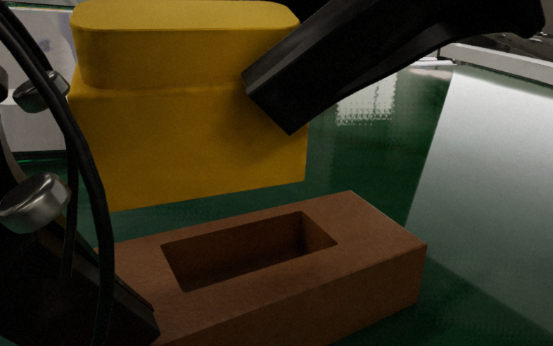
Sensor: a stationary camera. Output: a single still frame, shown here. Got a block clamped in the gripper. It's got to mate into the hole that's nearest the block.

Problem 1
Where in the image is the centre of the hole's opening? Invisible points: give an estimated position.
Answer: [253, 244]
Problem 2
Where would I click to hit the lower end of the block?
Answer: [204, 168]
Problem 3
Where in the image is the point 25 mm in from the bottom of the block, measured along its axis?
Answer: [199, 104]
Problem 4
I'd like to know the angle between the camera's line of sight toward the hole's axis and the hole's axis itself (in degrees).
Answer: 57
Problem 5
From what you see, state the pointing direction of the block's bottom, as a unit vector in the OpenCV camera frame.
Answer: [-0.13, 0.86, 0.50]
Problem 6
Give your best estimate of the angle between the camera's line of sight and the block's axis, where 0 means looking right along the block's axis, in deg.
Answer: 53
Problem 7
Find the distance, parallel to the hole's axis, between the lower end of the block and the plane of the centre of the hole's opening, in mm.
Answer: 39.8 mm
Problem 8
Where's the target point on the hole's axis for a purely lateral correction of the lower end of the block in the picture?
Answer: [258, 154]
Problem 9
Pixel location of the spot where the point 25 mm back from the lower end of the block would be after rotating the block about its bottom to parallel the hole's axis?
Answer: [205, 98]
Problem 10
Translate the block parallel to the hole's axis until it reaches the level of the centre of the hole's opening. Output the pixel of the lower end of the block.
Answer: [202, 266]
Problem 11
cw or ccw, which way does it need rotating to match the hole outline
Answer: ccw
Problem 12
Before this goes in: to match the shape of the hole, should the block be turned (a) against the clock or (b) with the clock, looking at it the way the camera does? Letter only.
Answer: a
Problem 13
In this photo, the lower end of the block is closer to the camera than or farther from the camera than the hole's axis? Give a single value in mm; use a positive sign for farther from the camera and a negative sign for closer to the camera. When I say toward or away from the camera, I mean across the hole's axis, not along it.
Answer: -12.9
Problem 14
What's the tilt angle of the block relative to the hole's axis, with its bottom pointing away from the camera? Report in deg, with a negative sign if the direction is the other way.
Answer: 13
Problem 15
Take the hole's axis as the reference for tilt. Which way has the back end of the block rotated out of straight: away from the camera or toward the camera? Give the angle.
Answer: Toward the camera, 13°
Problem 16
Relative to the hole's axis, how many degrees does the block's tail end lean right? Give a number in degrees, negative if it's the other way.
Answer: -3
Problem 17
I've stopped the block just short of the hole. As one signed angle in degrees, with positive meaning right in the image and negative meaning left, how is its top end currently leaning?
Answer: -3°
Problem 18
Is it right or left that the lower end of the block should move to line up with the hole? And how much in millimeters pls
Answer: 18.7 mm right
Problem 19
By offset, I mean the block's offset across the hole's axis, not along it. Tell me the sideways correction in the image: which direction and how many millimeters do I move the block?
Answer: Right, 18.7 mm
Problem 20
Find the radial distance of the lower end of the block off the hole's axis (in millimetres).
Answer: 22.7
